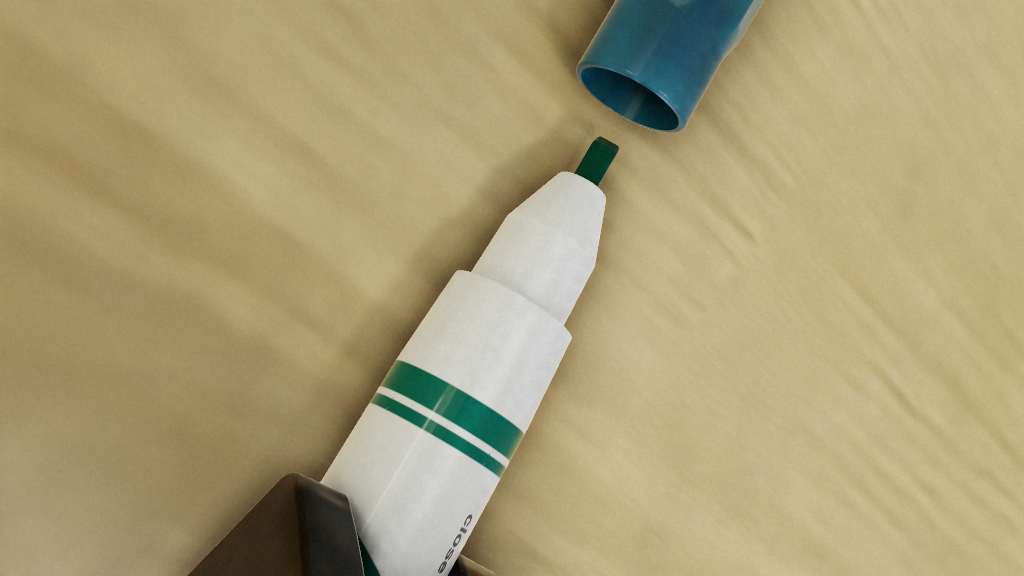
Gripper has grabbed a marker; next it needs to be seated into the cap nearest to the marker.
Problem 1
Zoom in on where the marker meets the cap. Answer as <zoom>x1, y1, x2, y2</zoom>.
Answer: <zoom>420, 0, 790, 370</zoom>
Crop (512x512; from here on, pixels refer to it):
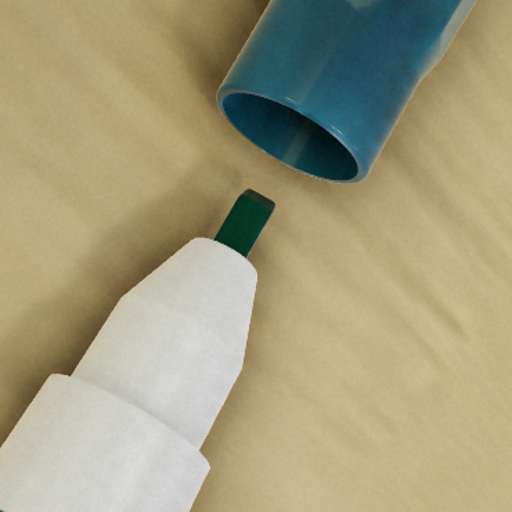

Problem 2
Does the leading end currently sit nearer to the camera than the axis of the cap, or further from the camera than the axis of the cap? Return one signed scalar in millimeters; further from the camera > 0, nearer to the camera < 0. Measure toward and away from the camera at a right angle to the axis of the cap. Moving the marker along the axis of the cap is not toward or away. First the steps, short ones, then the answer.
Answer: Leading end at [264, 190], cap at [289, 137]
Gap along the axis ≈ 3.4 mm
Pushed straight in, it lands at [283, 158]
Its miss has a component of 21.0 px further from the camera
Scale that way ≈ 3.72 px/mm
Offset = 21.0 / 3.72 = 5.6 mm
=> 5.6

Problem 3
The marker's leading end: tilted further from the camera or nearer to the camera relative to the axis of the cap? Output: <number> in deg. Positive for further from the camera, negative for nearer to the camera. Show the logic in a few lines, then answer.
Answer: If it were straight, the marker would be seen about 73° from end-on
It's seen about 69° from end-on
Its tail end leans 73 - 69 = 4° nearer to the camera, so its leading end points further from the camera
=> 4
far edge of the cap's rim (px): [278, 158]
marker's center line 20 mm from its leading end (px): [154, 381]
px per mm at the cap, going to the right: 11.8
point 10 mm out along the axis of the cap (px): [233, 237]
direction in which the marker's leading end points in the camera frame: [0.49, -0.85, 0.20]
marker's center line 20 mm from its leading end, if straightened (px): [153, 384]
